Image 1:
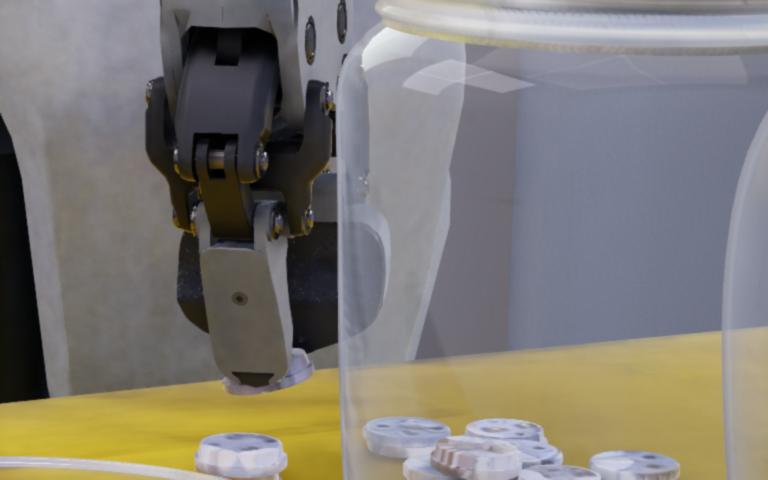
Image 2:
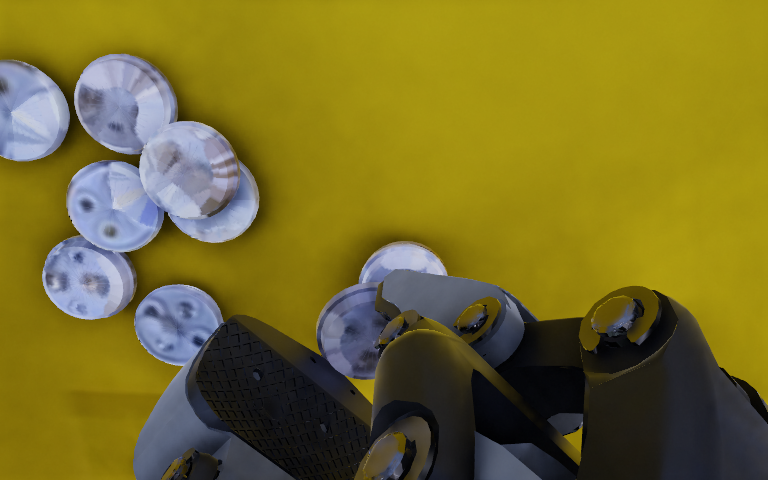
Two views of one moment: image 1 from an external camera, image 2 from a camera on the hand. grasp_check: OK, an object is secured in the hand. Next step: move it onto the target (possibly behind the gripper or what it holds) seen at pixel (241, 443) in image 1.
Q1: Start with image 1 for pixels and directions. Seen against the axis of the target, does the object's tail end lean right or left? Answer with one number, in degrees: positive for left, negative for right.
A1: 13
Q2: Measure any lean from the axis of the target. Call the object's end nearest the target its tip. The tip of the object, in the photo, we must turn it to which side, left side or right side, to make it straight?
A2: left
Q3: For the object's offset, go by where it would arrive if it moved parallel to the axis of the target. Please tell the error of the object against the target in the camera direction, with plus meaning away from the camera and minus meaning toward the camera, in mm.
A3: +6 mm
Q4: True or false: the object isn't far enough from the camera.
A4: False
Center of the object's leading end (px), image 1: (269, 382)
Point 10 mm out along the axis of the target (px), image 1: (242, 408)
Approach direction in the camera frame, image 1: [-0.03, 0.98, 0.18]
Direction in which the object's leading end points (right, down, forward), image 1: [0.20, 0.96, 0.18]
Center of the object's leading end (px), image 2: (368, 325)
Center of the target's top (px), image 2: (404, 295)
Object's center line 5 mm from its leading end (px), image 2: (371, 338)
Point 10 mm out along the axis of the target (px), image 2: (405, 311)
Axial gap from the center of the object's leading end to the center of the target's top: 16 mm
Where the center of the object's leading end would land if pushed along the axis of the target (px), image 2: (370, 298)
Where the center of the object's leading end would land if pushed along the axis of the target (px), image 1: (268, 438)
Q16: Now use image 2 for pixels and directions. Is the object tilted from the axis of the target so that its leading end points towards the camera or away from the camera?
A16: Towards
